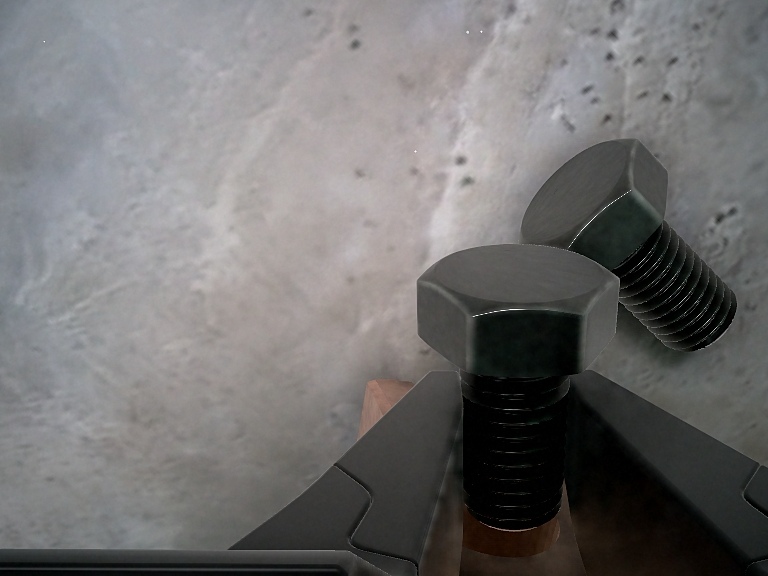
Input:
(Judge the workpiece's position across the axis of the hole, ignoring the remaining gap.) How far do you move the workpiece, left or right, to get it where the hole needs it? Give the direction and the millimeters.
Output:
2.7 mm left
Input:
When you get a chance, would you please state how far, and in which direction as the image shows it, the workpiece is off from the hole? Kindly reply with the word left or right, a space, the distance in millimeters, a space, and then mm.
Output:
right 2.7 mm
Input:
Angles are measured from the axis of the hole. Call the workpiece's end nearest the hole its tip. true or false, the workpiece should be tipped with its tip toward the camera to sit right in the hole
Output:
true
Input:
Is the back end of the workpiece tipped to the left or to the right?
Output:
left
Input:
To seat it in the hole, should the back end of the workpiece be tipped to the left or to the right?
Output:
right
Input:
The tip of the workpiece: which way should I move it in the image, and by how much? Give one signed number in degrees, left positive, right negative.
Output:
10°
